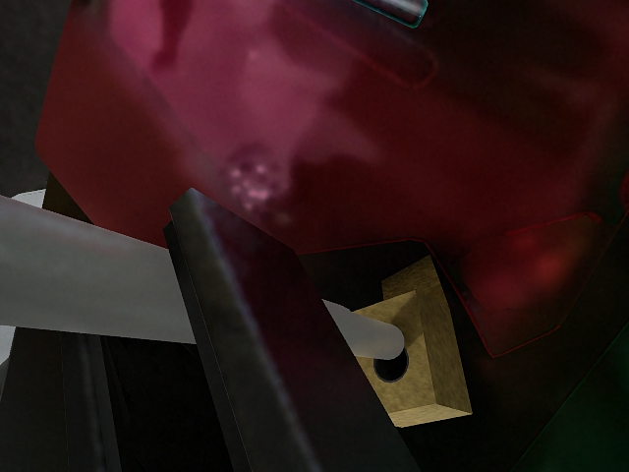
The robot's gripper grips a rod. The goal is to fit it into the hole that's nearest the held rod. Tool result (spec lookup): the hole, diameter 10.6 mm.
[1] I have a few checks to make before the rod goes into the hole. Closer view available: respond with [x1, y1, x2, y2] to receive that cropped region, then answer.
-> [300, 270, 440, 410]
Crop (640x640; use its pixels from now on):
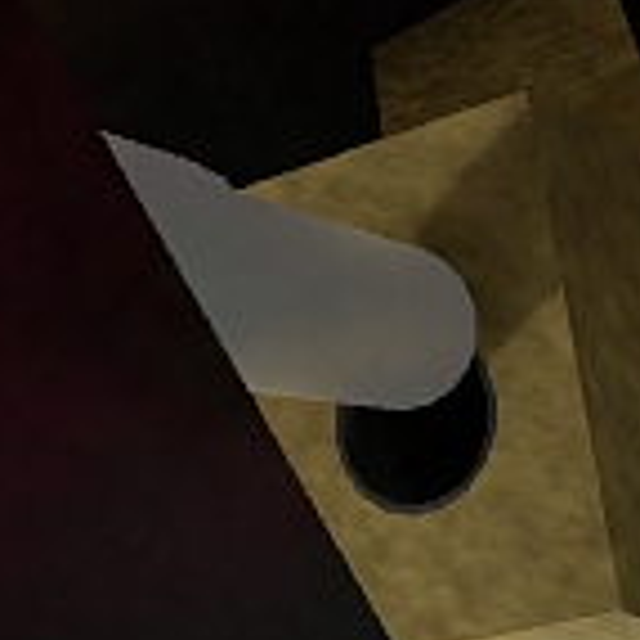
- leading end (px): [404, 328]
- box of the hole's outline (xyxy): [342, 333, 488, 505]
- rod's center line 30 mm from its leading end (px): [215, 288]
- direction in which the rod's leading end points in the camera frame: [0.45, 0.25, 0.86]
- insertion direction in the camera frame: [0.63, 0.36, 0.69]
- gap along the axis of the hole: 1.2 mm
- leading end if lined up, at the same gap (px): [403, 414]
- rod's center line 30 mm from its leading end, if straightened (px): [109, 209]
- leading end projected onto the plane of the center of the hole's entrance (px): [414, 332]
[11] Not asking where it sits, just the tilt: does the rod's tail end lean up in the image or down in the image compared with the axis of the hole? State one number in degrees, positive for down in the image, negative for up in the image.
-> 4
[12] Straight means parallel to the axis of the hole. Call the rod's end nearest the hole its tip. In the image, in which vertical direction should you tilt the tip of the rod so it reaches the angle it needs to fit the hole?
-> Down
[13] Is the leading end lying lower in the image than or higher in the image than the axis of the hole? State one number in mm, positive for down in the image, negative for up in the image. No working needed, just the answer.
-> -5.0
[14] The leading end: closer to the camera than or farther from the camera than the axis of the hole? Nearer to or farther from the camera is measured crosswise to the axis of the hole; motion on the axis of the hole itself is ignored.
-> farther
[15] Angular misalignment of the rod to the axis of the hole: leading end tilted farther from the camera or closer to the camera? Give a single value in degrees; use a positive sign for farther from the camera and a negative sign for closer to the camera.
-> 15
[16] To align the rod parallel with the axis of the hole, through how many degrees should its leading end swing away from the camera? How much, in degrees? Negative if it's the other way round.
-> -15
